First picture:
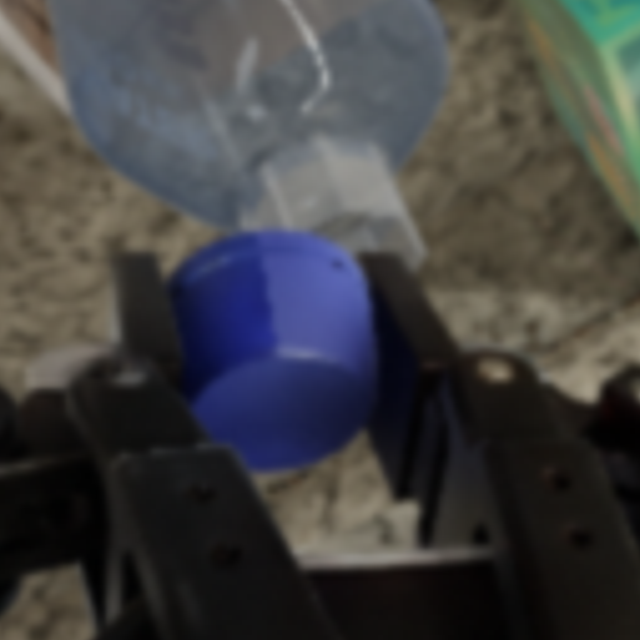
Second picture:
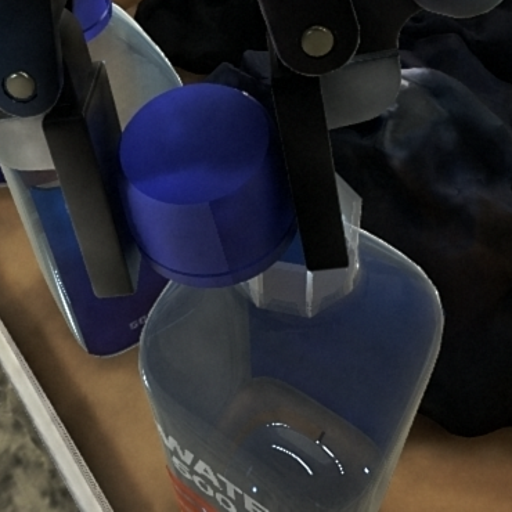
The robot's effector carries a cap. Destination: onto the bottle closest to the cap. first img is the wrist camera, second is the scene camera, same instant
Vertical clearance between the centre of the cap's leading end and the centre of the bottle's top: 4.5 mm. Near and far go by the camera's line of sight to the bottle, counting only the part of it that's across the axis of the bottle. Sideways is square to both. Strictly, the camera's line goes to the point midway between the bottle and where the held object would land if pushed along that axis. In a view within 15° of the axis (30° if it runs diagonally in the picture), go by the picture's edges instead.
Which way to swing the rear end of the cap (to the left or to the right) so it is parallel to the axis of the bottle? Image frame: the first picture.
right

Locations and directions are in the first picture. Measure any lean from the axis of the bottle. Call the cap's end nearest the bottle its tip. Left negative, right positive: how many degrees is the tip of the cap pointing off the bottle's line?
5°

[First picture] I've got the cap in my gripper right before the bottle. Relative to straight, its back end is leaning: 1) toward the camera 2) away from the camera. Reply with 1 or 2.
1

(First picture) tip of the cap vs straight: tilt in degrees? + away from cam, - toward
+2°
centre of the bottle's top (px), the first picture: (346, 267)
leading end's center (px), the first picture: (260, 304)
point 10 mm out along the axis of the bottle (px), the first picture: (365, 314)
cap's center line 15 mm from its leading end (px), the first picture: (273, 381)
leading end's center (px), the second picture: (214, 211)
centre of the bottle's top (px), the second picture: (292, 211)
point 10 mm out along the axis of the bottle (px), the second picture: (292, 180)
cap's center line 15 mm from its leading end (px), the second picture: (199, 163)
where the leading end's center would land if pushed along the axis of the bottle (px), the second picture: (216, 224)
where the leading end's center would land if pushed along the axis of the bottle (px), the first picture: (254, 283)
